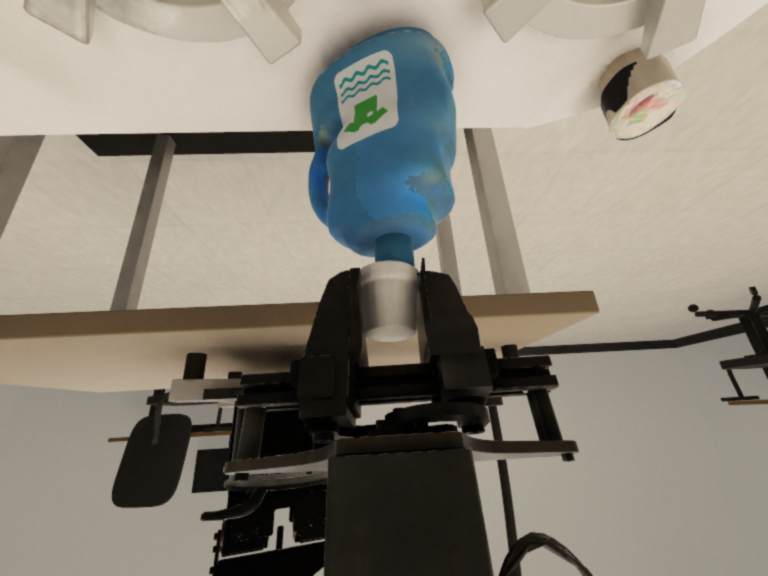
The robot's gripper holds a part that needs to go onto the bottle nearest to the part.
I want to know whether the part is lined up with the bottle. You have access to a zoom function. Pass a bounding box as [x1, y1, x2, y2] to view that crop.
[320, 230, 450, 360]
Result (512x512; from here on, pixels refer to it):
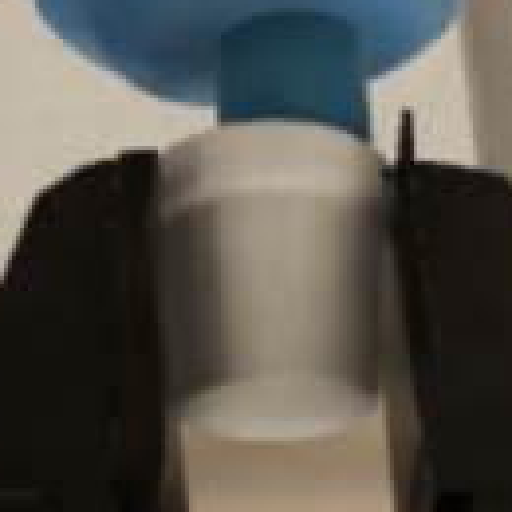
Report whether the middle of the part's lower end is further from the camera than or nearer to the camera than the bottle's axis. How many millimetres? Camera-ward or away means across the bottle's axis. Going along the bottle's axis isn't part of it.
further, 2 mm
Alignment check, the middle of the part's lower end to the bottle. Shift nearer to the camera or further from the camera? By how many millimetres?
nearer, 2 mm
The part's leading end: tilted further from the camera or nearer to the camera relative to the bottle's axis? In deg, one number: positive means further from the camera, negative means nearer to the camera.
5
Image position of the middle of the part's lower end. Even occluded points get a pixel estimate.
(266, 182)
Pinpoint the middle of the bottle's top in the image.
(296, 157)
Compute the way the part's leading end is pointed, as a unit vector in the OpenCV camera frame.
[-0.04, -0.90, 0.44]
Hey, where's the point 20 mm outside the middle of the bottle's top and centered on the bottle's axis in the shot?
(310, 352)
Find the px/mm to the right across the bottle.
10.1
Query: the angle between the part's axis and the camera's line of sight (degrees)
62°
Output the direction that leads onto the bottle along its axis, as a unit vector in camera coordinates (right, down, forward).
[-0.06, -0.93, 0.37]
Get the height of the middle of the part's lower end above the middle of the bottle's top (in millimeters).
2 mm
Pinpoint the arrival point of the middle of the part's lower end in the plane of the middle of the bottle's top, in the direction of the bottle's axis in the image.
(265, 166)
